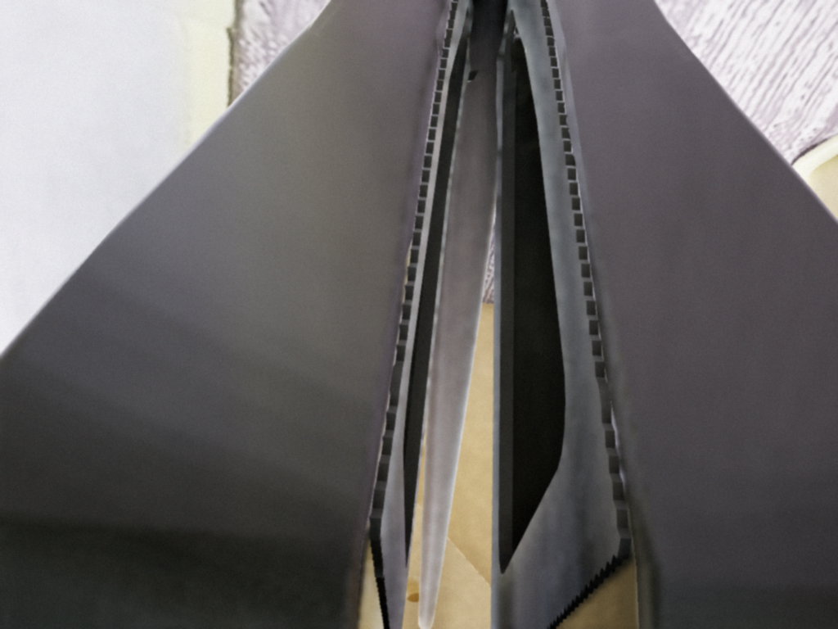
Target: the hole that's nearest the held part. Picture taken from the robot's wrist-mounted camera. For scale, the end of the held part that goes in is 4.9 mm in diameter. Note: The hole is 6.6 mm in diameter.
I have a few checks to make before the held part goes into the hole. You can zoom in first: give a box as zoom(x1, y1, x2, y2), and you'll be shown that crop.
zoom(380, 529, 480, 629)
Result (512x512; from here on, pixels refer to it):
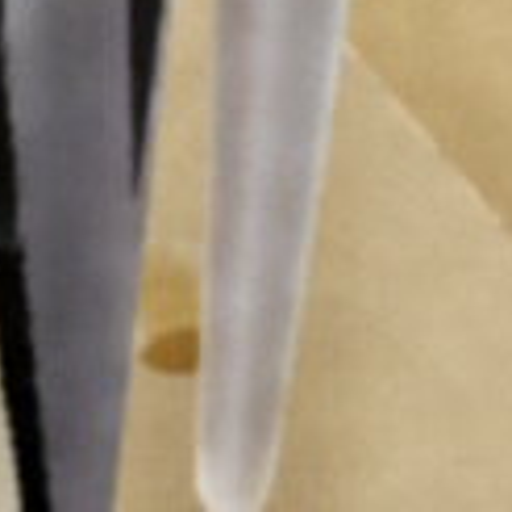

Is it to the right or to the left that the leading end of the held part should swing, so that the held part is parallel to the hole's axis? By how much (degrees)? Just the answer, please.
Right, 2 degrees

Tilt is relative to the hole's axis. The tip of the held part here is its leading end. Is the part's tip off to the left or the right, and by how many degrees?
The left, 2°

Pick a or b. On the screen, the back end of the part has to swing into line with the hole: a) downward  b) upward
a

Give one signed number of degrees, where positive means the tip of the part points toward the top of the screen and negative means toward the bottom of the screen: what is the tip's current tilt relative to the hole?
-14

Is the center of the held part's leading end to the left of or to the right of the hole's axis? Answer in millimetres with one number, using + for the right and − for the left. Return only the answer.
2.6

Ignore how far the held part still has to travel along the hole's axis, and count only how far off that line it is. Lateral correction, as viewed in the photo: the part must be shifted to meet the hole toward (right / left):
Left

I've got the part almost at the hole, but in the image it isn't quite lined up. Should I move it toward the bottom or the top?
top

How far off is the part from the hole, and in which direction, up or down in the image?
9.3 mm down
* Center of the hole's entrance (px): [181, 307]
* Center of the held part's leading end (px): [233, 486]
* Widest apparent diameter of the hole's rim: 135 px
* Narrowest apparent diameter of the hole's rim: 128 px
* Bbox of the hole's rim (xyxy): [117, 241, 245, 374]
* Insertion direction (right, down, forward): [0.00, 0.37, 0.93]
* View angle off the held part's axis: 19 degrees
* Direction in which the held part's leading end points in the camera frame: [-0.03, 0.58, 0.81]
